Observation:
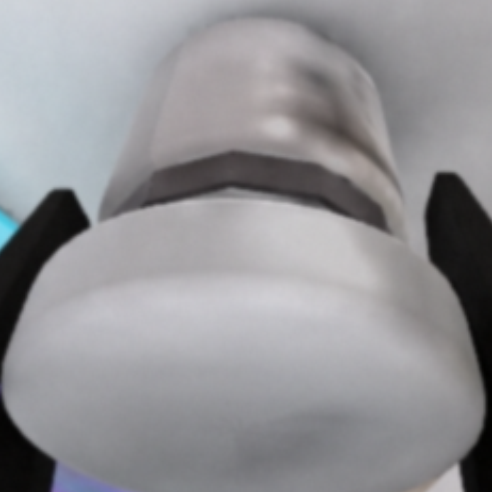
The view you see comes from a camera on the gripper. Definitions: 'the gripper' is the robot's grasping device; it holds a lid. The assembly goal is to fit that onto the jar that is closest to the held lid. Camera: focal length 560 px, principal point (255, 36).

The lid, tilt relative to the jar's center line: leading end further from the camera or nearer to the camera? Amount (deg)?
Nearer, 3.9 degrees
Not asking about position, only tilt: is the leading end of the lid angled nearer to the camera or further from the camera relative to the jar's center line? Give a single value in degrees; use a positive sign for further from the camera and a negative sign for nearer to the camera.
-3.9
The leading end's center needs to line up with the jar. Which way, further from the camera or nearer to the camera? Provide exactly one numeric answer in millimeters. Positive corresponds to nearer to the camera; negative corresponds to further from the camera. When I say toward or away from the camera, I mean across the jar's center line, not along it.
-10.8
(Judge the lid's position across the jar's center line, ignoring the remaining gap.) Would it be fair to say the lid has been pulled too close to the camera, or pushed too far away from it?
pulled
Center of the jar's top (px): (249, 297)
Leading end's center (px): (244, 343)
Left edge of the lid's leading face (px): (32, 328)
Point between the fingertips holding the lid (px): (251, 199)
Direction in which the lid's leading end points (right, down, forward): [0.04, -0.55, 0.83]
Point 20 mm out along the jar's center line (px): (240, 422)
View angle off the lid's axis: 62.2 degrees
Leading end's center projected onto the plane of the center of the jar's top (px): (250, 255)
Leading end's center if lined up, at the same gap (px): (243, 386)
